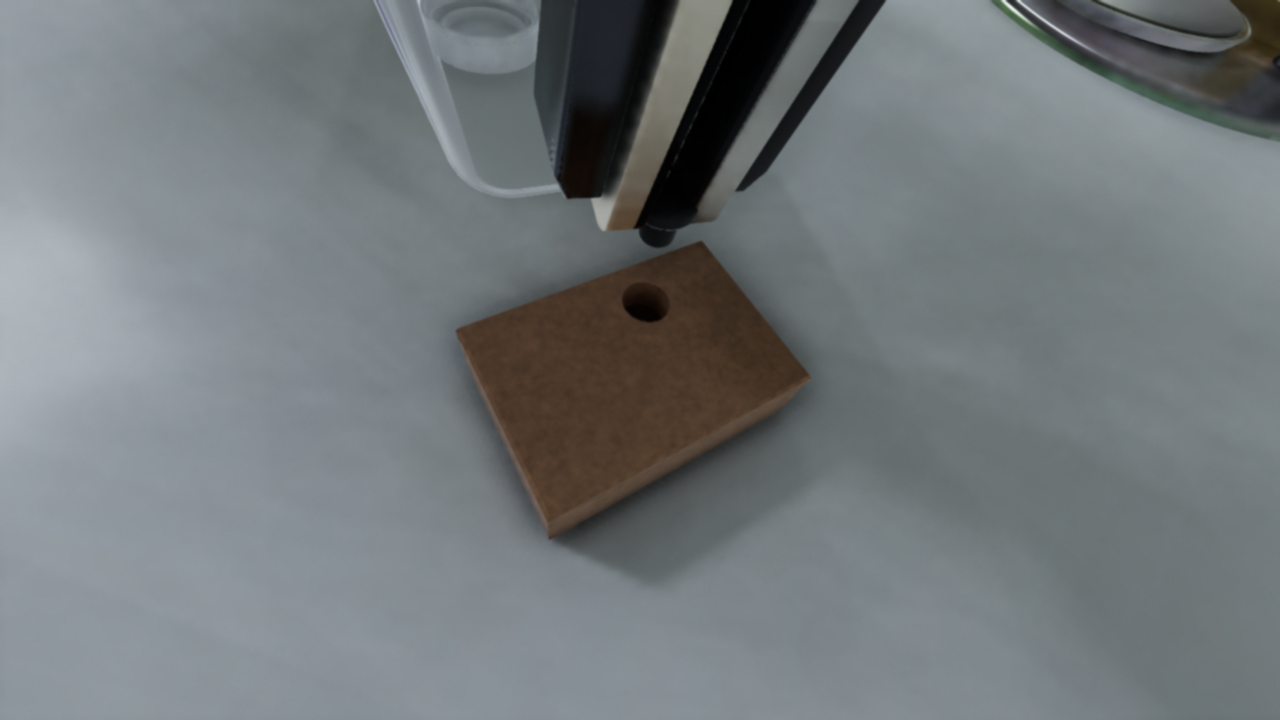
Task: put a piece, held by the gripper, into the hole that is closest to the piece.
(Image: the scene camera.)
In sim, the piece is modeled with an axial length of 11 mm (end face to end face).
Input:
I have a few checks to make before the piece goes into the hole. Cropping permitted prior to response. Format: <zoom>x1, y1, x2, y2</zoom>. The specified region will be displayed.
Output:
<zoom>510, 160, 730, 380</zoom>
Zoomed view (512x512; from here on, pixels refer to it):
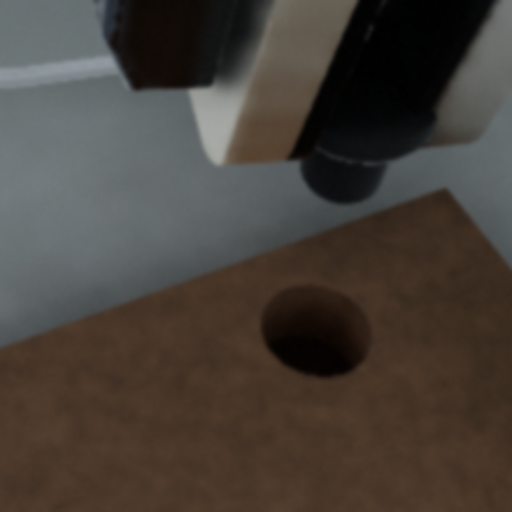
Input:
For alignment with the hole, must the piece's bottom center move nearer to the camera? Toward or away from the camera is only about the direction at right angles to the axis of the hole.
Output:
Yes
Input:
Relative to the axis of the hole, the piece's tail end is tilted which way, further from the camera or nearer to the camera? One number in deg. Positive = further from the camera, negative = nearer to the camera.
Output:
-7
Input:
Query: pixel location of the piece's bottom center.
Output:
[340, 175]
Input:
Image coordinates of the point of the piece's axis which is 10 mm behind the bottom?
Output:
[365, 77]
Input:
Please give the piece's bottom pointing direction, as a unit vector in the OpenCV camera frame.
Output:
[-0.13, 0.38, 0.92]
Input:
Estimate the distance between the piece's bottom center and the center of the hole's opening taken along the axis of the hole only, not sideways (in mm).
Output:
11.8 mm
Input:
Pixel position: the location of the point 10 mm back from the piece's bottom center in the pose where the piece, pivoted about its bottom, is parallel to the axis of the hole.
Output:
[367, 62]
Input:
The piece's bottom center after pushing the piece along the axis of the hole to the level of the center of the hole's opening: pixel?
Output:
[314, 280]
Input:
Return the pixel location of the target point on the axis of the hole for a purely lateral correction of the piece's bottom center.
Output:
[344, 227]
